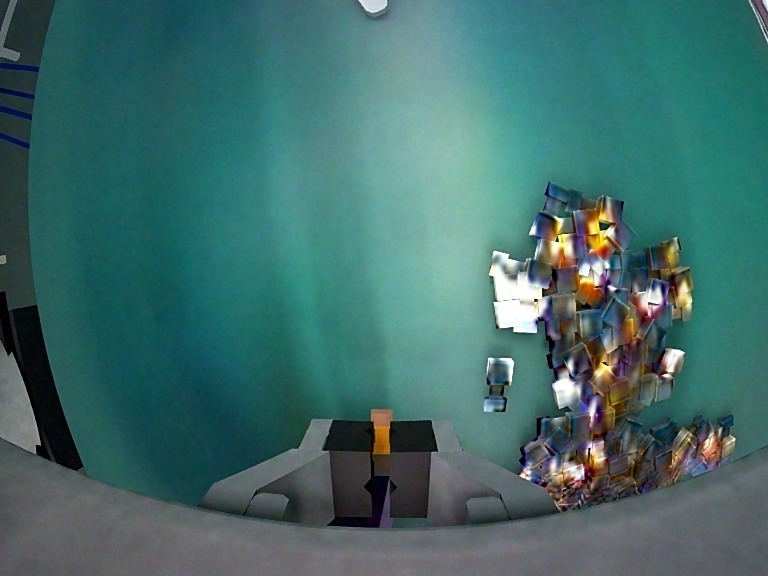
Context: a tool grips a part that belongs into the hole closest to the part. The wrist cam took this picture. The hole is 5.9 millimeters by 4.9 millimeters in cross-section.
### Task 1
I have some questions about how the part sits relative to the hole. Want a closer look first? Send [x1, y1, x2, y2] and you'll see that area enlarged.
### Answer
[310, 380, 490, 560]
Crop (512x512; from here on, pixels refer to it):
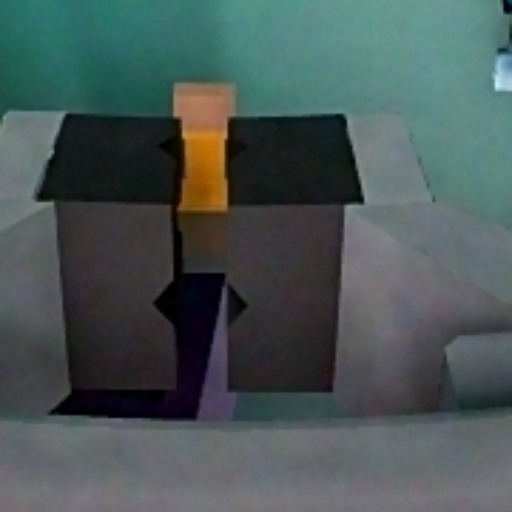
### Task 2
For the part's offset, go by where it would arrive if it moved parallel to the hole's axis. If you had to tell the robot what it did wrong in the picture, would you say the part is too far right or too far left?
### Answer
I'd say it's too far right.
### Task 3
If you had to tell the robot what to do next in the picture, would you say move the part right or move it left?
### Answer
I'd say move it left.
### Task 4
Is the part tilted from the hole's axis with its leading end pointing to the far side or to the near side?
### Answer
Near side
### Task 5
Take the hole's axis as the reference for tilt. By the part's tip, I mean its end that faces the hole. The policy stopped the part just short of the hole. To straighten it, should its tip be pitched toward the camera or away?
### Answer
Its tip should be pitched away from the camera.
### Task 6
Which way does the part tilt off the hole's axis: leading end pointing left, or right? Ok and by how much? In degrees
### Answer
2° left
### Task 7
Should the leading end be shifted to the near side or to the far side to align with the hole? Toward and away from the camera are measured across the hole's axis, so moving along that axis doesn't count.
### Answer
Near side
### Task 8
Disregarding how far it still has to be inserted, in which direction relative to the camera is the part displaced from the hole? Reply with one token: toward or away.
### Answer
away
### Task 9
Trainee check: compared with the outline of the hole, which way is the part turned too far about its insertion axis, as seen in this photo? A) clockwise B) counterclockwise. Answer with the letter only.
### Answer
B
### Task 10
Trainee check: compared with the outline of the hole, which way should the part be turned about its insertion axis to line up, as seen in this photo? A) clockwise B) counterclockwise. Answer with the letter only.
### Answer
A
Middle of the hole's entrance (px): [137, 378]
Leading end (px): [205, 258]
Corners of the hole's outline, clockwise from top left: [113, 354], [171, 363], [162, 403], [102, 394]
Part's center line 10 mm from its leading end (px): [204, 167]
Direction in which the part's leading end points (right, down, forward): [0.01, 0.98, 0.18]
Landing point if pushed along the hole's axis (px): [208, 355]
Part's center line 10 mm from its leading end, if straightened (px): [203, 185]
